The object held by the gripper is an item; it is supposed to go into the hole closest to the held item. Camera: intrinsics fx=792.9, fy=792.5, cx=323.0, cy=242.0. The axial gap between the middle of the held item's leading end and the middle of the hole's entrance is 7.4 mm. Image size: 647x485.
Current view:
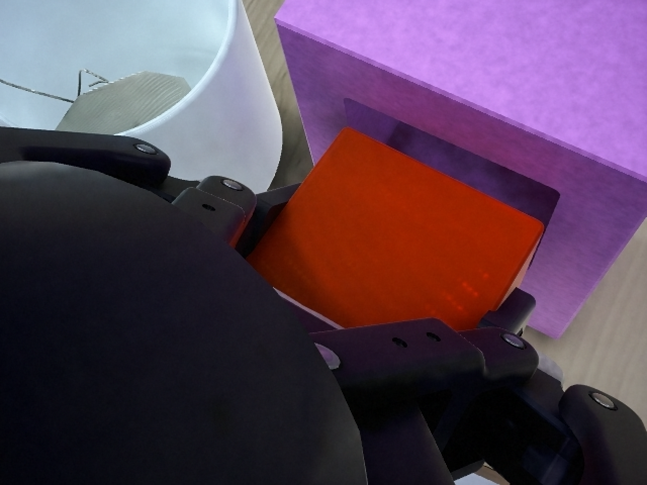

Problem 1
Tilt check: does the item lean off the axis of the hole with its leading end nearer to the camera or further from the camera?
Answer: further

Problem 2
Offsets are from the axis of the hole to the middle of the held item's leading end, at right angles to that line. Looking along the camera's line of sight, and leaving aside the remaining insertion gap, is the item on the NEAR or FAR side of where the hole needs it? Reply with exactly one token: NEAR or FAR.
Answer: FAR

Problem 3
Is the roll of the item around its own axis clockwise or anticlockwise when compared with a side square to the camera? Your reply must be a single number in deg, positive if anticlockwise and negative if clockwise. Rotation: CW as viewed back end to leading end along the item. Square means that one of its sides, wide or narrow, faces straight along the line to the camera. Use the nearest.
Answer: 11

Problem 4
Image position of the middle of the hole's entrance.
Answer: (443, 190)

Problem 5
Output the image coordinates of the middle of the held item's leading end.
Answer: (435, 220)

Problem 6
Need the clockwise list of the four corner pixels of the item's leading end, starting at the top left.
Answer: (347, 120), (549, 219), (511, 306), (351, 221)

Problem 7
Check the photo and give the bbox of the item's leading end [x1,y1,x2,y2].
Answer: [347, 120, 549, 306]

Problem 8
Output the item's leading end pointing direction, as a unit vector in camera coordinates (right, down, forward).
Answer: [0.54, -0.77, 0.34]

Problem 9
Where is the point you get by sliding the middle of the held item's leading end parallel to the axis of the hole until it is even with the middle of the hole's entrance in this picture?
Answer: (448, 197)
